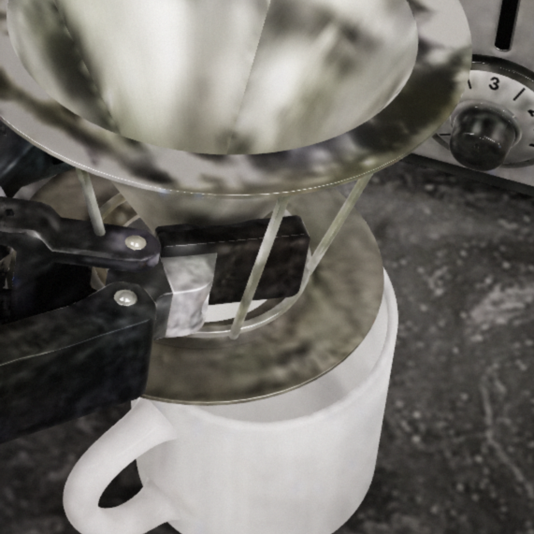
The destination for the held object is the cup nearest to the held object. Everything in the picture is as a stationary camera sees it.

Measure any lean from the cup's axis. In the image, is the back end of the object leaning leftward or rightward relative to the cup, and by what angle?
Rightward, 3.7°

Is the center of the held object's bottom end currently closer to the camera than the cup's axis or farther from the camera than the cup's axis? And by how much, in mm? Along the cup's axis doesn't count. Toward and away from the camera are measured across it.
Closer, 10.6 mm

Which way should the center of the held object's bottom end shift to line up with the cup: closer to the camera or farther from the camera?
Farther

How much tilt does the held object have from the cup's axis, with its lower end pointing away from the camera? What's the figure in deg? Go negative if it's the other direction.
-10.9

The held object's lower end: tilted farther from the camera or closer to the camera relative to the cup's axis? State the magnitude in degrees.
Closer, 10.9°
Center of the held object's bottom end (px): (196, 265)
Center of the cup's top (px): (261, 309)
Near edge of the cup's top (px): (261, 429)
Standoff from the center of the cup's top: 36.9 mm
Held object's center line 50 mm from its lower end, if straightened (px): (194, 147)
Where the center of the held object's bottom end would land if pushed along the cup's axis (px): (197, 340)
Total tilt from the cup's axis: 11.5°
